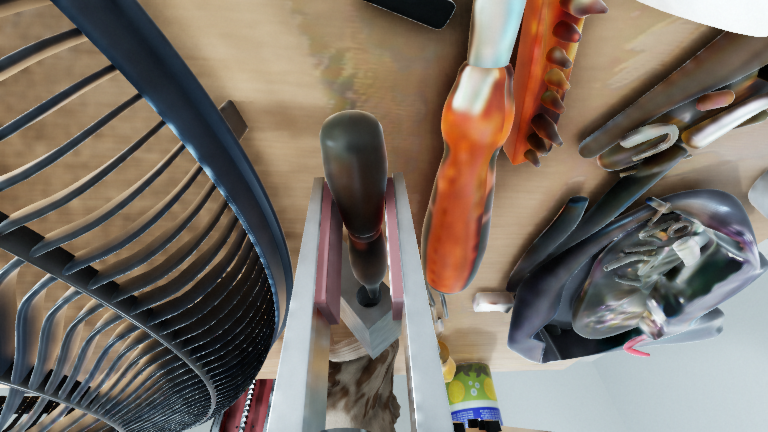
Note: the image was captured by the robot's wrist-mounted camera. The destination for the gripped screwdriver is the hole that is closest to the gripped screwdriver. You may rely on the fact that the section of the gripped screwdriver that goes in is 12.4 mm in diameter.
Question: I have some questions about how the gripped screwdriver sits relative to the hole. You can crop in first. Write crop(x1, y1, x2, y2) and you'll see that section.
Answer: crop(320, 220, 420, 320)
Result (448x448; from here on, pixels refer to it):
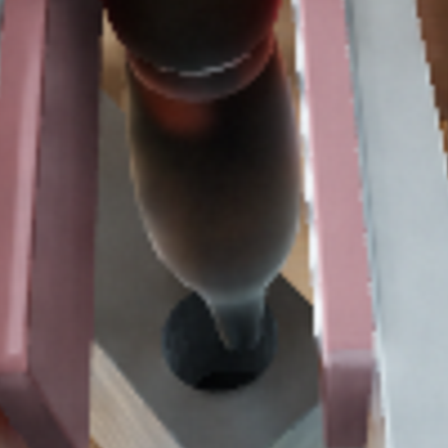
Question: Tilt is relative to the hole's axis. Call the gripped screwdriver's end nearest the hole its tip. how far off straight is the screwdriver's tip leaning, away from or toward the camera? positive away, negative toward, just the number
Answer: +3°
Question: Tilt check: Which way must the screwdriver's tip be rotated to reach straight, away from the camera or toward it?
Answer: The tip must be rotated 3° toward the camera.
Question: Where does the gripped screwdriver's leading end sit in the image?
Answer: (241, 337)
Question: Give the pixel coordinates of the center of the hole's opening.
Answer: (220, 337)
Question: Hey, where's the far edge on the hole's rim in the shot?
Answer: (214, 285)
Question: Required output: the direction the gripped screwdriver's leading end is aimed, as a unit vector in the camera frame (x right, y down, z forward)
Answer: [0.03, 0.66, 0.75]
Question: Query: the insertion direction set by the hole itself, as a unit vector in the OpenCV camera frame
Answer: [0.03, 0.70, 0.72]
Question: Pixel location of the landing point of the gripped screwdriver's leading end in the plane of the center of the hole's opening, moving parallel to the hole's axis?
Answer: (241, 338)
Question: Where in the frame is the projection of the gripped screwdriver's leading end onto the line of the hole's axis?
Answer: (220, 336)
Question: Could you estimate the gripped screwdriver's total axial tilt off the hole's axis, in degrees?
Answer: 3 degrees
